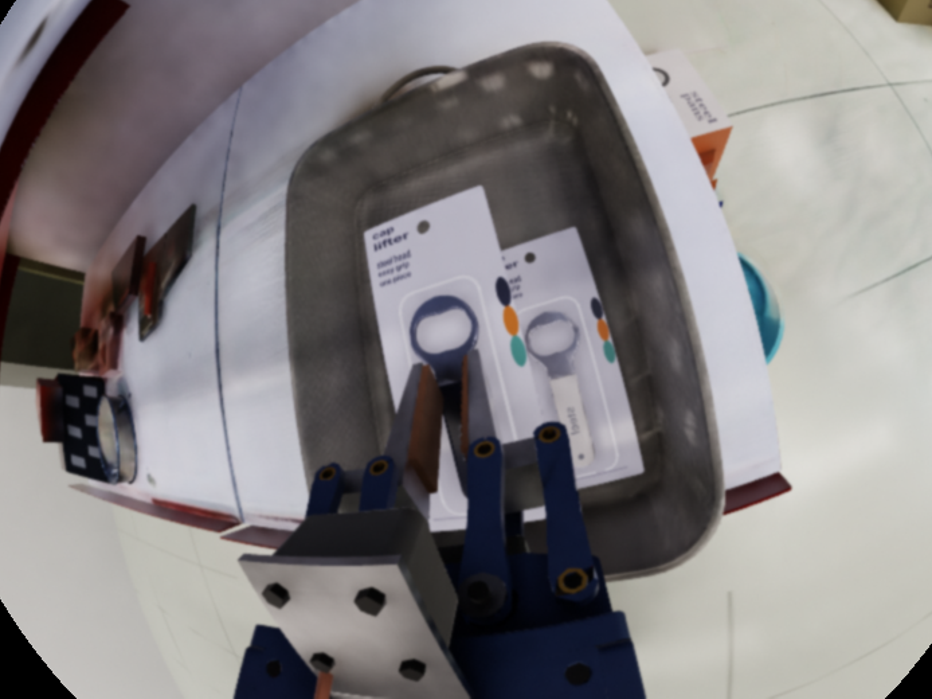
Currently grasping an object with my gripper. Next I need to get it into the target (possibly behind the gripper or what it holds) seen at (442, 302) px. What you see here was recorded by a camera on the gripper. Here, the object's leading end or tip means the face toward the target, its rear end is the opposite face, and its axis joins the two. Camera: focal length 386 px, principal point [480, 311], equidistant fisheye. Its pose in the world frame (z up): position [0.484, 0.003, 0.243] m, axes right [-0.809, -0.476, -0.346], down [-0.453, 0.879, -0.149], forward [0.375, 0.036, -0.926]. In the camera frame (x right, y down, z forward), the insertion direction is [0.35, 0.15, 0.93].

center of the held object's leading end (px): [452, 361]
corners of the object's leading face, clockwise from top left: [364, 232], [482, 185], [566, 514], [426, 531]
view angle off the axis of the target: 28 degrees
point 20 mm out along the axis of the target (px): [424, 294]
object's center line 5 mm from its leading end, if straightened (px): [448, 361]
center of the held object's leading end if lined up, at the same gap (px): [430, 297]
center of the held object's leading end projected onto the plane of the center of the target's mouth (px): [463, 362]

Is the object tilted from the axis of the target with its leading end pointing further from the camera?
yes

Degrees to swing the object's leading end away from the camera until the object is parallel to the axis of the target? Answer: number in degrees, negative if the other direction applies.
-3

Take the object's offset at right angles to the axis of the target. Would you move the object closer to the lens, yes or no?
No

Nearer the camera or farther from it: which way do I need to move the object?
Farther from it.

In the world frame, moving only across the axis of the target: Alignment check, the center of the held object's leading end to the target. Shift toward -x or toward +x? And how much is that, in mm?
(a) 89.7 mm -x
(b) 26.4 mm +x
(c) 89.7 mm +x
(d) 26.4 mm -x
b

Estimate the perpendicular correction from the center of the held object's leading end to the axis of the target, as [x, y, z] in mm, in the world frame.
[26.4, -20.8, 0.0]

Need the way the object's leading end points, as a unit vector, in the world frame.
[0.06, 0.01, -1.00]
